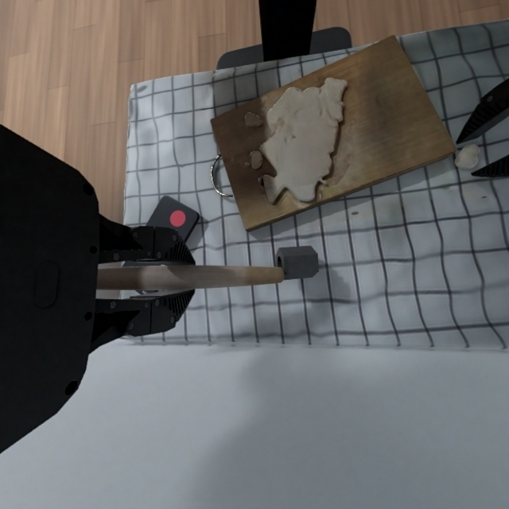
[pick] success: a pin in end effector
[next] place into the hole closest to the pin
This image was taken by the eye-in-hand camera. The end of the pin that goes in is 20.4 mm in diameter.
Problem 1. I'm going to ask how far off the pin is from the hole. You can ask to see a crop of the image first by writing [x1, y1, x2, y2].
[210, 210, 310, 310]
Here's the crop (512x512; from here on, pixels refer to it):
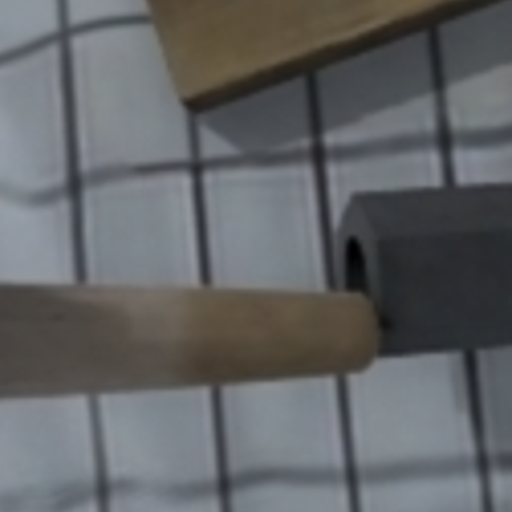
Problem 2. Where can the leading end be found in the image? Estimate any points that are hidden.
[372, 333]
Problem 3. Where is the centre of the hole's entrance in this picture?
[355, 277]
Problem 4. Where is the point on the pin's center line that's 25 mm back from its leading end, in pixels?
[266, 335]
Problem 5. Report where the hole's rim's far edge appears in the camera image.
[344, 279]
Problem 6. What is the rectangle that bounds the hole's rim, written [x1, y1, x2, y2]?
[344, 234, 368, 319]
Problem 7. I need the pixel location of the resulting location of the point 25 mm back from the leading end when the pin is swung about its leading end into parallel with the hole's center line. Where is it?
[266, 342]
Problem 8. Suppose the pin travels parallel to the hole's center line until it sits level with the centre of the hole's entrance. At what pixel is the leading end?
[378, 332]
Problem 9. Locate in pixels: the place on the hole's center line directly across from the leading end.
[350, 277]
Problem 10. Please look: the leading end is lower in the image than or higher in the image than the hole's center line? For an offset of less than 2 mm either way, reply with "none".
Lower
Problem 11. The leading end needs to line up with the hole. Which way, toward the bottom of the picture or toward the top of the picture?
Up
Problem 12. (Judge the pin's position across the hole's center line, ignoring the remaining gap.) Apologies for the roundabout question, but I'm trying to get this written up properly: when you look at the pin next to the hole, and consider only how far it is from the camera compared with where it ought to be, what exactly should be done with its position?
Move it farther from the camera
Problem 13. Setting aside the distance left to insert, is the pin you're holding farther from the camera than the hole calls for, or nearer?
Nearer
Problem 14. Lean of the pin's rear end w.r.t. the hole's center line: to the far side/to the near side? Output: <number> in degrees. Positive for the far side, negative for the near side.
-1
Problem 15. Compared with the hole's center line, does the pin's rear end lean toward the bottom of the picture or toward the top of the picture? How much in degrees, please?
Up, 4 deg
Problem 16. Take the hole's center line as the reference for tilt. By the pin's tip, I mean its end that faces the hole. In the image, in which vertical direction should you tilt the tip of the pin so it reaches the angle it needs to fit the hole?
Up
